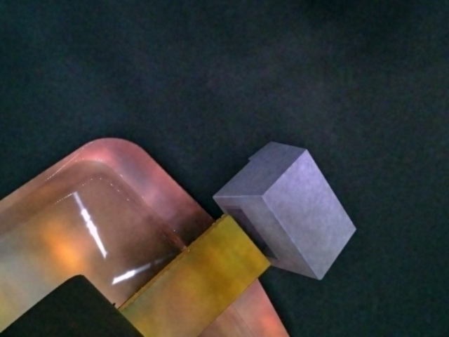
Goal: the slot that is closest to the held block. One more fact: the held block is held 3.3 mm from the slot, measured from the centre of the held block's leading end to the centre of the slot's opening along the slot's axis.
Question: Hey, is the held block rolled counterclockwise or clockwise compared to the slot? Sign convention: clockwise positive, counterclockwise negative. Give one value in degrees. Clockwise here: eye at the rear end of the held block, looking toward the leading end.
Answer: -13
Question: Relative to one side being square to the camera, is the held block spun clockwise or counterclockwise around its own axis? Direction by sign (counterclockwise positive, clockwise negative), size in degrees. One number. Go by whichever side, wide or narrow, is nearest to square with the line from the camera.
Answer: -14
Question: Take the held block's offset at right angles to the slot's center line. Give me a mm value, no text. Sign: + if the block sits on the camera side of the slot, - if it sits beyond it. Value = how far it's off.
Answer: 2.3
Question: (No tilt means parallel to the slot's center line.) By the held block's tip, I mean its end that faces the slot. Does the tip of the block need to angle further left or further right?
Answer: Further left
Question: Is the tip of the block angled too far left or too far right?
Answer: Too far right
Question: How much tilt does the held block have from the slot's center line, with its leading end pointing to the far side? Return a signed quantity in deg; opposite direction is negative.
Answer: -13
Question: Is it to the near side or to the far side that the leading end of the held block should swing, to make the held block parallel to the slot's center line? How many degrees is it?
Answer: far side, 13°
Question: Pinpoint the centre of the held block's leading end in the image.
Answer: [246, 237]
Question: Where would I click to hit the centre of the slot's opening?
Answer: [250, 233]
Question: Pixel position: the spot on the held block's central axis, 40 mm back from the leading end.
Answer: [165, 313]
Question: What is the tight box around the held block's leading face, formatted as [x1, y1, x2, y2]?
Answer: [224, 213, 271, 264]
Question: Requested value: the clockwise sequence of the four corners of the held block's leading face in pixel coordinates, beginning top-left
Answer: [224, 213], [229, 214], [271, 264], [262, 259]
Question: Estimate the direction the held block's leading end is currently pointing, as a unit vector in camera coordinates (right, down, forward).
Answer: [0.75, -0.63, 0.21]
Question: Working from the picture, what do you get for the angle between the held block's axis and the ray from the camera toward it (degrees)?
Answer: 83°
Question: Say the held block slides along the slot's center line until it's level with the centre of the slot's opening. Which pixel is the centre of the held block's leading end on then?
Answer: [252, 232]
